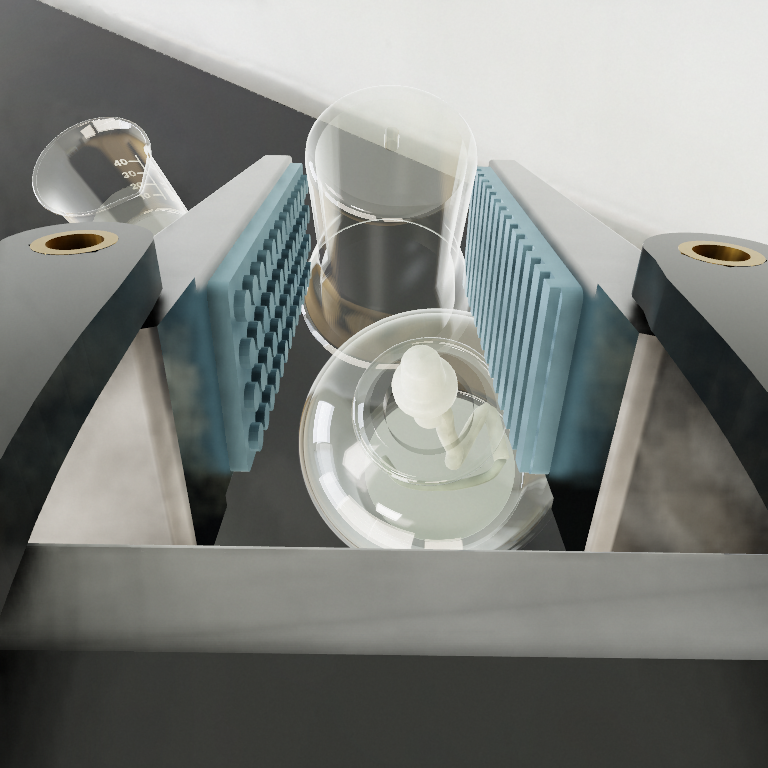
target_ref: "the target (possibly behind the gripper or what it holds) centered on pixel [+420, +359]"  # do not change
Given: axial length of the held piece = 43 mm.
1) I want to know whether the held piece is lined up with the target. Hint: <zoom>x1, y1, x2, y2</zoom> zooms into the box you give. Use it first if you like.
<zoom>280, 200, 510, 430</zoom>
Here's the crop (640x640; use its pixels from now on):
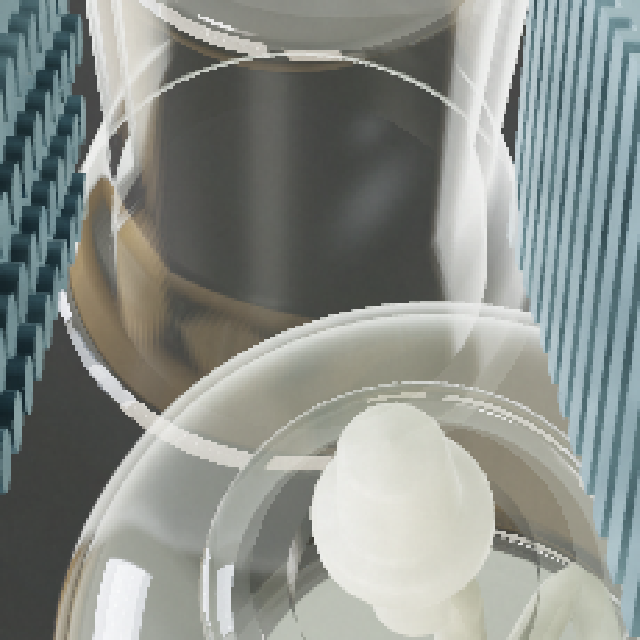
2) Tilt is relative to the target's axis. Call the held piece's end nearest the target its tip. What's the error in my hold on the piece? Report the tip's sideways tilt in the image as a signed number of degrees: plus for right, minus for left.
-7.6°
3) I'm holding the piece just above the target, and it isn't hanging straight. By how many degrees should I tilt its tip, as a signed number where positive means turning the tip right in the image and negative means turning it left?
7.6°
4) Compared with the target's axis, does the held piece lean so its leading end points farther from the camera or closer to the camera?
farther
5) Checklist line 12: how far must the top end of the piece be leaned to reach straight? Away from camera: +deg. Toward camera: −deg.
1.7°
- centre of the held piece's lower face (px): [298, 258]
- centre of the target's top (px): [389, 444]
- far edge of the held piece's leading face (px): [259, 59]
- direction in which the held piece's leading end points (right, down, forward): [-0.01, 0.37, 0.93]
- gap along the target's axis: 33 mm
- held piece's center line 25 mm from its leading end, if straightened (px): [246, 39]
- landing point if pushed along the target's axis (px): [342, 446]
